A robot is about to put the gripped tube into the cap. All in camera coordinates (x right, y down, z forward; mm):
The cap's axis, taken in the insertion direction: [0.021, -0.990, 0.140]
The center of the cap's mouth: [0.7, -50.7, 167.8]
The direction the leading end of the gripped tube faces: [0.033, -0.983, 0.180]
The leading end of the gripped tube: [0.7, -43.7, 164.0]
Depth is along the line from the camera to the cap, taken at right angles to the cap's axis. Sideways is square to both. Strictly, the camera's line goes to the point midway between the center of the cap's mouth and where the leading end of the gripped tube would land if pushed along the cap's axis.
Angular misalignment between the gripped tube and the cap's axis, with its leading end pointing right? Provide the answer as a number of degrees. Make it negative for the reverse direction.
+0.7
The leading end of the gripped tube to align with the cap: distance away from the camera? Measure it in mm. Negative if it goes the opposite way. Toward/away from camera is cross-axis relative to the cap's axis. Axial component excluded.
+3
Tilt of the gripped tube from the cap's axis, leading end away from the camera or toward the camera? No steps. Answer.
Away
